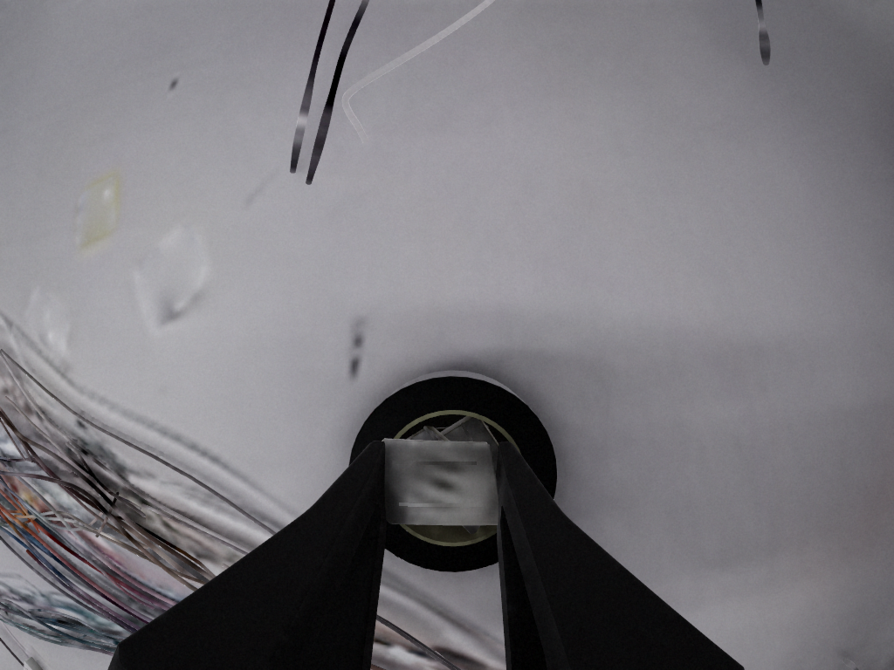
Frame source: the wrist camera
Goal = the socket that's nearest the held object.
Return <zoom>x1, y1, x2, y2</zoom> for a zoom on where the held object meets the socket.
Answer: <zoom>220, 280, 530, 590</zoom>
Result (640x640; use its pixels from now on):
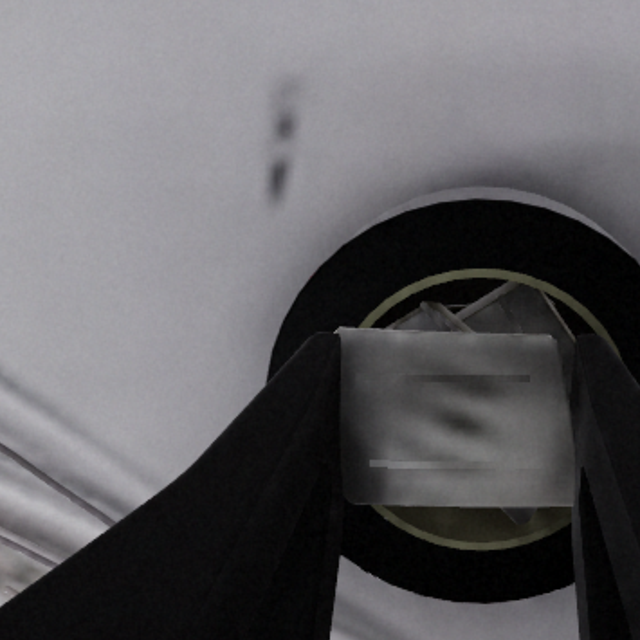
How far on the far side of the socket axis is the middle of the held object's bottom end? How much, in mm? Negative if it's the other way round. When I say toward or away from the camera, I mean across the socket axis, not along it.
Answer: -2.9
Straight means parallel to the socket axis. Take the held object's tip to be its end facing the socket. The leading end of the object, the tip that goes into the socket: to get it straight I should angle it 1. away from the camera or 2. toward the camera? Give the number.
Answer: 2
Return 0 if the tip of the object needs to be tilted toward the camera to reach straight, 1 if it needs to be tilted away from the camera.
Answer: 0
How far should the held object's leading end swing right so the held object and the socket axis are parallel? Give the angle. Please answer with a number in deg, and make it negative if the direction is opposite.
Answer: -1
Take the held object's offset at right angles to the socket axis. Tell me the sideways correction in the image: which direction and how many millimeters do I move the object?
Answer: Right, 2.7 mm
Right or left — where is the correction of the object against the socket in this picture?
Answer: Right
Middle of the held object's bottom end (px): [459, 412]
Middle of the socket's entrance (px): [480, 416]
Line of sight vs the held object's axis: 5°
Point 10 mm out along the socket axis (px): [480, 442]
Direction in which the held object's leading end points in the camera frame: [0.03, 0.23, 0.97]
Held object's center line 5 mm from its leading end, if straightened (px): [458, 426]
